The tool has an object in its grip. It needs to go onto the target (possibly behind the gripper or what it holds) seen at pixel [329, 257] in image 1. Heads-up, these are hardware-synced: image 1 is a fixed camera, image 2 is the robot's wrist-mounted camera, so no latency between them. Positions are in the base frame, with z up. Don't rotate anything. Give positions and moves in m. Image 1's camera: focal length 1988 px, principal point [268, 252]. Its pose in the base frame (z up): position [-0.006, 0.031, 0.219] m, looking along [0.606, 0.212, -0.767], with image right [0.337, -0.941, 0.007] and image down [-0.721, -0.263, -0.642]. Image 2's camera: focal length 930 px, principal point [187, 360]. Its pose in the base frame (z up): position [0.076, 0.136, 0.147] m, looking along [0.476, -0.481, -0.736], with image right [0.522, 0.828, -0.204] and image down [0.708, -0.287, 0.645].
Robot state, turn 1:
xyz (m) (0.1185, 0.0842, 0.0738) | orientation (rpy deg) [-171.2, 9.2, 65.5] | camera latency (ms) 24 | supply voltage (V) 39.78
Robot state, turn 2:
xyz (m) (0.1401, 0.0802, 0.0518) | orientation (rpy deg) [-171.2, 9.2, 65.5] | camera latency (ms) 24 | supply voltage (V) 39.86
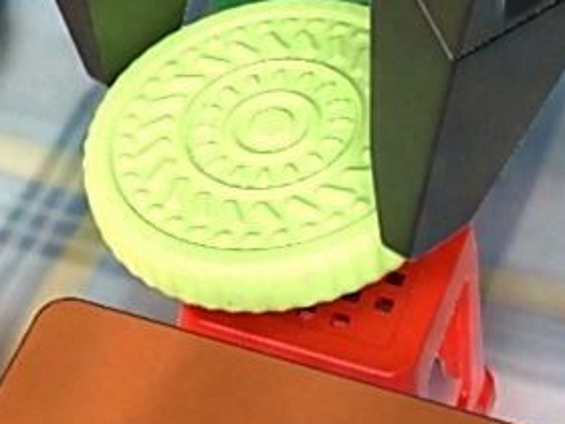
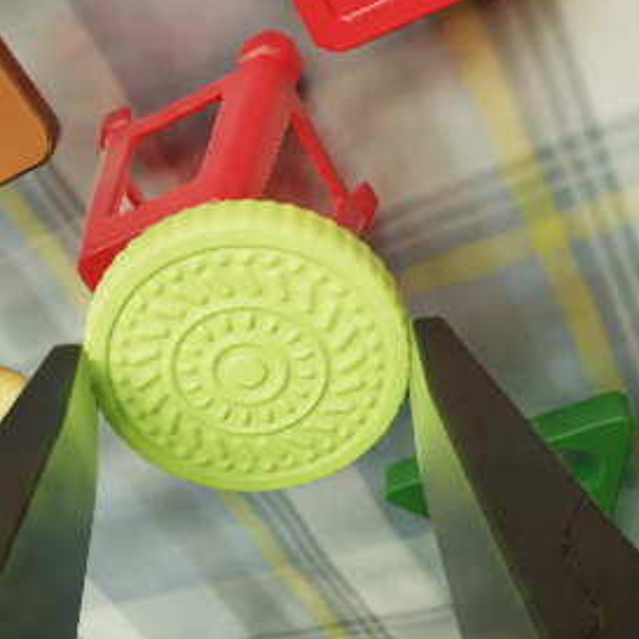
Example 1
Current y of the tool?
0.0802

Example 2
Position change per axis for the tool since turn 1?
(0.0216, -0.0040, -0.0220)

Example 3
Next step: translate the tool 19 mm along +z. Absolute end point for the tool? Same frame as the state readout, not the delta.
(0.1401, 0.0802, 0.0708)
